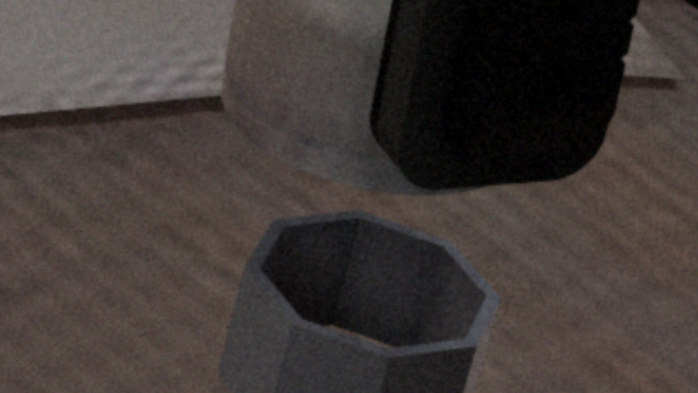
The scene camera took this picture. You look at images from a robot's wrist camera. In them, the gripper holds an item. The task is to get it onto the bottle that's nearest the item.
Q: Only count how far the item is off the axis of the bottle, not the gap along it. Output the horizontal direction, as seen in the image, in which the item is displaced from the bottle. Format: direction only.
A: left
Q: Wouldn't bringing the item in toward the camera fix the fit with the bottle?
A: Yes
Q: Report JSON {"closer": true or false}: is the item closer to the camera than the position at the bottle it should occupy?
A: {"closer": false}
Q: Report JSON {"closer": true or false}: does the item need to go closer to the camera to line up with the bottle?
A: {"closer": true}
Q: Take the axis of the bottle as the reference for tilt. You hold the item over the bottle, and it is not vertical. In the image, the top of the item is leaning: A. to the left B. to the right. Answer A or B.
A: A
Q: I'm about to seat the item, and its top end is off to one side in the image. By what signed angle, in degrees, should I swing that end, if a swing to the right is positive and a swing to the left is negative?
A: 3.4°
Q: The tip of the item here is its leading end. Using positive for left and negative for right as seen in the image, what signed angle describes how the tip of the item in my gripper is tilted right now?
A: -3.4°
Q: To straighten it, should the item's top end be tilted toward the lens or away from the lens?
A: Toward the lens, 1.9 degrees.
